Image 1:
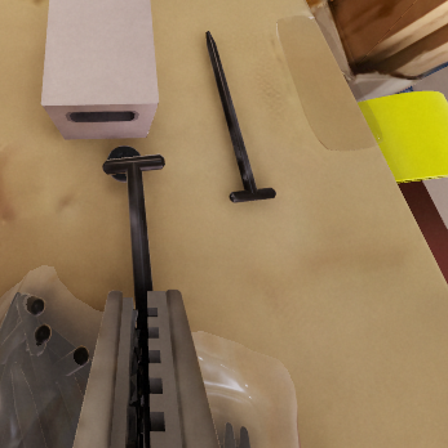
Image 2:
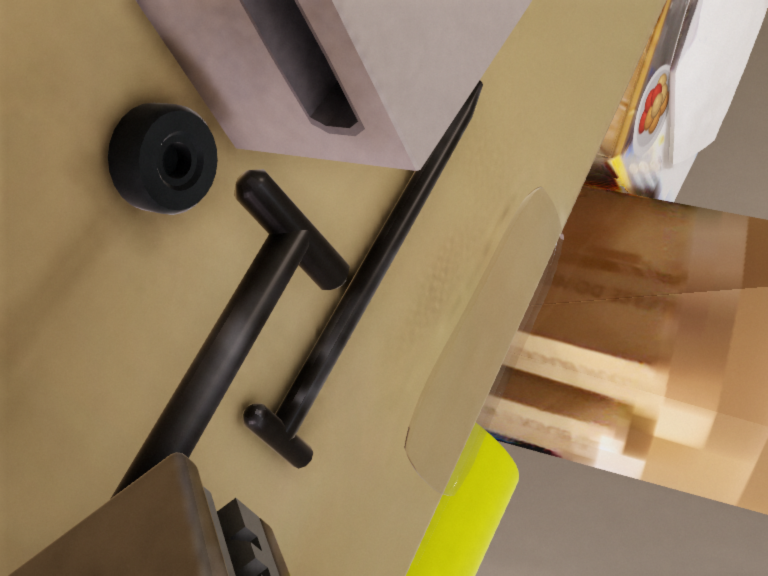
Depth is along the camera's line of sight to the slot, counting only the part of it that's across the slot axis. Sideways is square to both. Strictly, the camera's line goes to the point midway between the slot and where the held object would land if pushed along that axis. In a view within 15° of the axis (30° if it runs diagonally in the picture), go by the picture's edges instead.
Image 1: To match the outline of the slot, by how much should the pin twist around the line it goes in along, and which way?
Clockwise, 10°.

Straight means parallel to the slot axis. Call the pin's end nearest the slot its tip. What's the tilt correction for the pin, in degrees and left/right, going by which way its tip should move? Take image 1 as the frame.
2° right

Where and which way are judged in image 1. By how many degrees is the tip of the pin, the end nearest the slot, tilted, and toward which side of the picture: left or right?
2° to the left

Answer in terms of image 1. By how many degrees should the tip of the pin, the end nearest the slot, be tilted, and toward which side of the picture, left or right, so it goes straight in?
2° to the right

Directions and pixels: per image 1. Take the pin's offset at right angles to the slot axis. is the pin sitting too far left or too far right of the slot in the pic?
too far right

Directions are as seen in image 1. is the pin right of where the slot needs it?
yes

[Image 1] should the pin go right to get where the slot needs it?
no

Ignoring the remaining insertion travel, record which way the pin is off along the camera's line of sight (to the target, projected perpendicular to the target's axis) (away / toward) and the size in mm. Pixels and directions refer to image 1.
Toward, 6.9 mm

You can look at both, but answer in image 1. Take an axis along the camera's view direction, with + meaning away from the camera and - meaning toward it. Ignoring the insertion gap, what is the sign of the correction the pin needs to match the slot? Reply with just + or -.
+

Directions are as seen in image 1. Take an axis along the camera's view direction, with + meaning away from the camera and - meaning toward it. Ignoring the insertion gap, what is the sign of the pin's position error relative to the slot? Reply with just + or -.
-

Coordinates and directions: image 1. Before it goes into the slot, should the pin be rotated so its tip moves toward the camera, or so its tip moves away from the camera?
It should be rotated so its tip moves toward the camera.

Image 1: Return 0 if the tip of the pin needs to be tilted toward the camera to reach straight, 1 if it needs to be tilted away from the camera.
0

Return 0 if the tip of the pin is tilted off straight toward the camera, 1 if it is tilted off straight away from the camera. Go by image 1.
1

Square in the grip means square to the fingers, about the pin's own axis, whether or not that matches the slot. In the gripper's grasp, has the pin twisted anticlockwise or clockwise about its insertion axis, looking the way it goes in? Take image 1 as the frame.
Anticlockwise
